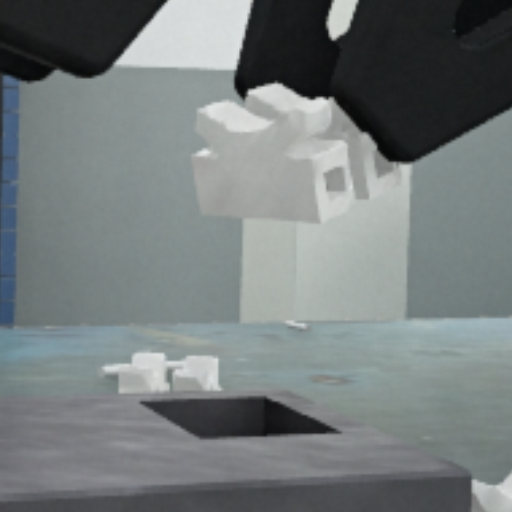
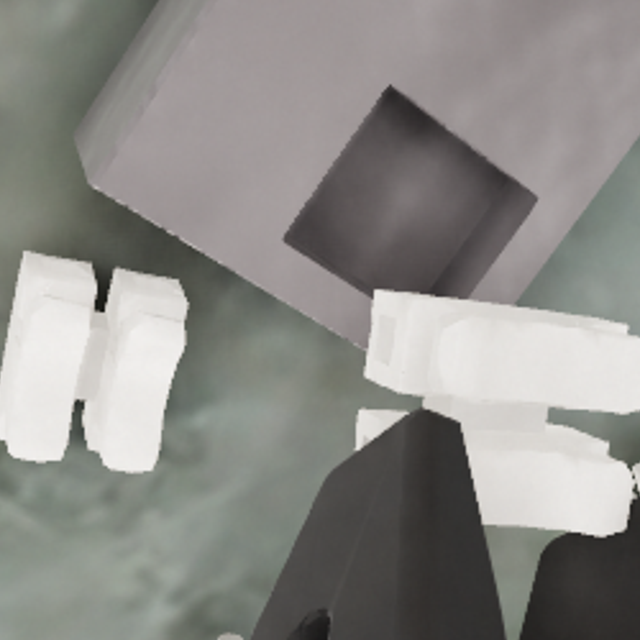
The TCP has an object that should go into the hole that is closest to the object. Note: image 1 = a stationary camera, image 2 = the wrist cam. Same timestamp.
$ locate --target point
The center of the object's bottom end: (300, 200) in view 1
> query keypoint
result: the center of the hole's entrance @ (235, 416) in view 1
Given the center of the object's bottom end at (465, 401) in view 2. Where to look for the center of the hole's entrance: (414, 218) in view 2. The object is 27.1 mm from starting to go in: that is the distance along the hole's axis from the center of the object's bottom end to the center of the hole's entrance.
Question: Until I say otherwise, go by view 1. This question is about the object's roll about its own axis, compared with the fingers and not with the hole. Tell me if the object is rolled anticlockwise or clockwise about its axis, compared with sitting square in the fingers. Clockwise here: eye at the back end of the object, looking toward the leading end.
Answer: anticlockwise
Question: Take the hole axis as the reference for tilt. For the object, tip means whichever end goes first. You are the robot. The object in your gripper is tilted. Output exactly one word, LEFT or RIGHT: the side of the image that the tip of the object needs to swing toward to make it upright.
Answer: LEFT
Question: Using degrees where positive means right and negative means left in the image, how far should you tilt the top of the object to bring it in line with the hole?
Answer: 11°
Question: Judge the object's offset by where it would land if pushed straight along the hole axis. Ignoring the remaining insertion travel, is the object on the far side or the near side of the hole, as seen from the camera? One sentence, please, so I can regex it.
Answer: It is on the far side.
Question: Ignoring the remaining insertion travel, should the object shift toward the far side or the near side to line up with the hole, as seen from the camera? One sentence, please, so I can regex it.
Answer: It should shift toward the near side.
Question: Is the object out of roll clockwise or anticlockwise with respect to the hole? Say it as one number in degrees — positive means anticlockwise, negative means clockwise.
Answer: +24
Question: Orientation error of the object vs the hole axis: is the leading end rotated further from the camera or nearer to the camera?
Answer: further
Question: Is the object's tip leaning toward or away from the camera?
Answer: It's leaning away from the camera.
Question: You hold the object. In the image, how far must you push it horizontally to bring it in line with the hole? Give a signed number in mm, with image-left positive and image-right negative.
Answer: +7 mm
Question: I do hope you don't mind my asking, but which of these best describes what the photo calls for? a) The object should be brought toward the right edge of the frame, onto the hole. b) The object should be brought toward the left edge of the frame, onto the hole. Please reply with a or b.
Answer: b
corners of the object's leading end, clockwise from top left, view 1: (200, 216), (283, 180), (404, 184), (321, 224)
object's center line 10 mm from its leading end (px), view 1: (288, 124)
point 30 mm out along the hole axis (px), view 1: (242, 177)
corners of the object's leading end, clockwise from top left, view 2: (373, 287), (578, 314), (548, 504), (345, 494)
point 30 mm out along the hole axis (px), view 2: (532, 326)
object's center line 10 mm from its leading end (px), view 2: (520, 423)
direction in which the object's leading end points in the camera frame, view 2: [-0.41, -0.18, 0.89]
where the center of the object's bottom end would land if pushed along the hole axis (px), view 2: (373, 292)
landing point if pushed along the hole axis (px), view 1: (293, 411)
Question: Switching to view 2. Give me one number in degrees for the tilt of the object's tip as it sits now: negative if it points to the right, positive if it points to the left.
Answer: +5°
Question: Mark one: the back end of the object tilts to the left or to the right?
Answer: right
